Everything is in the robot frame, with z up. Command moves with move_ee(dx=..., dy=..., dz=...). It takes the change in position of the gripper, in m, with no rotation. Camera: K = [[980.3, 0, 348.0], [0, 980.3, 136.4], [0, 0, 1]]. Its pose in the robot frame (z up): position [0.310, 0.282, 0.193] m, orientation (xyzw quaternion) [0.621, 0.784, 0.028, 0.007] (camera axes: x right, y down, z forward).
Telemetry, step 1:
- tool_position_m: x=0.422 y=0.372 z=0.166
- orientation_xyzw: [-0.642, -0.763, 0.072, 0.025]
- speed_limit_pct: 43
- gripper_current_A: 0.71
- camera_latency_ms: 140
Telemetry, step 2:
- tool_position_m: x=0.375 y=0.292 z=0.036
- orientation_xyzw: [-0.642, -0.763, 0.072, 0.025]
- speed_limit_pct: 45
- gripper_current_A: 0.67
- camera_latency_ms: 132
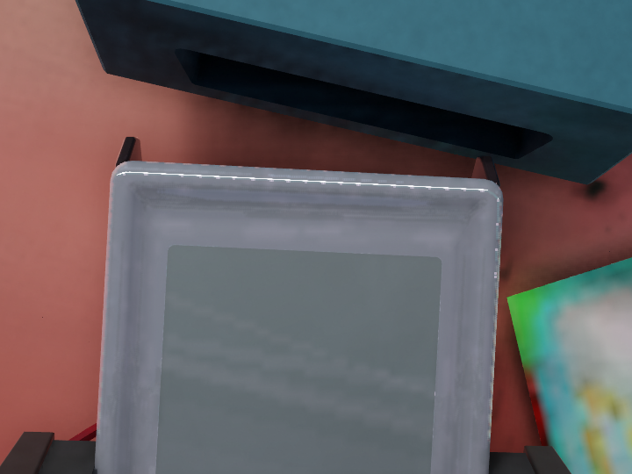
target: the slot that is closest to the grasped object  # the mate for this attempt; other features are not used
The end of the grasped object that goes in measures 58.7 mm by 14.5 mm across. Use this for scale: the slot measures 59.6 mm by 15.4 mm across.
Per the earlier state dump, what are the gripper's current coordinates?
x=0.375 y=0.292 z=0.036

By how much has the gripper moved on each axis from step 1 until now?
x=-0.047 y=-0.080 z=-0.130

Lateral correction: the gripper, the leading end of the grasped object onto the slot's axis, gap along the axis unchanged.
move_ee(dx=0.001, dy=0.006, dz=-0.001)

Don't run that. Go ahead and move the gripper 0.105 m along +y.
move_ee(dx=0.000, dy=0.105, dz=0.000)
